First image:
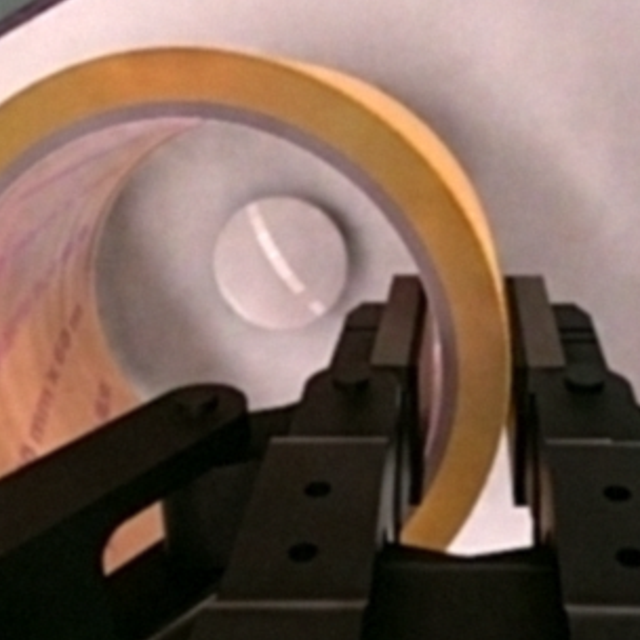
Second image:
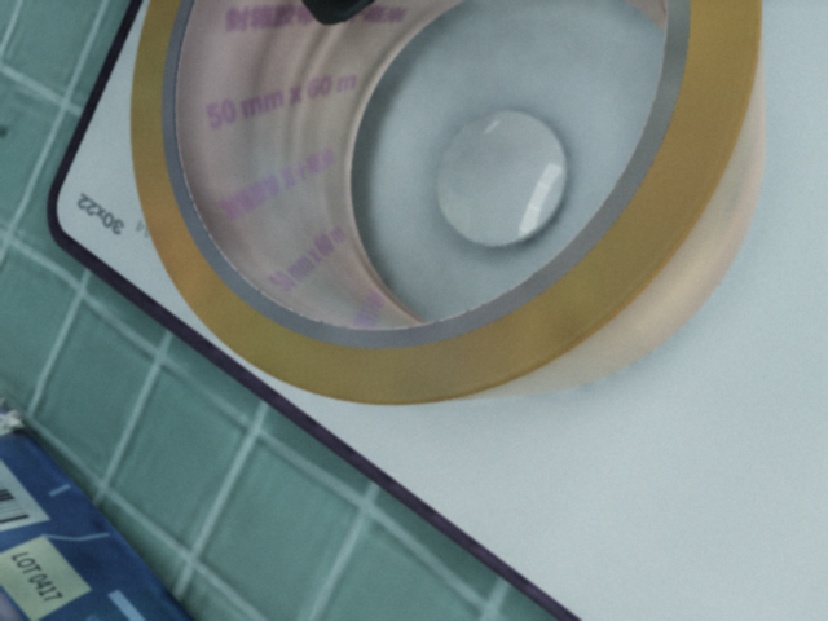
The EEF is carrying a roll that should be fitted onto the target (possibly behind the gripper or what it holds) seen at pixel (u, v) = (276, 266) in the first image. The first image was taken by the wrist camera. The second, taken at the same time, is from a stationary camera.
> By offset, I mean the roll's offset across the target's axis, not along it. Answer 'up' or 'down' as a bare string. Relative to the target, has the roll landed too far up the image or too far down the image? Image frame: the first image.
down
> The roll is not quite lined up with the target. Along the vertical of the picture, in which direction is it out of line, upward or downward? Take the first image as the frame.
Downward
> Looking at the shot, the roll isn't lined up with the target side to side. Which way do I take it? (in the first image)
Right
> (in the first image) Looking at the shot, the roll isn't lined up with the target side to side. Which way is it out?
Left
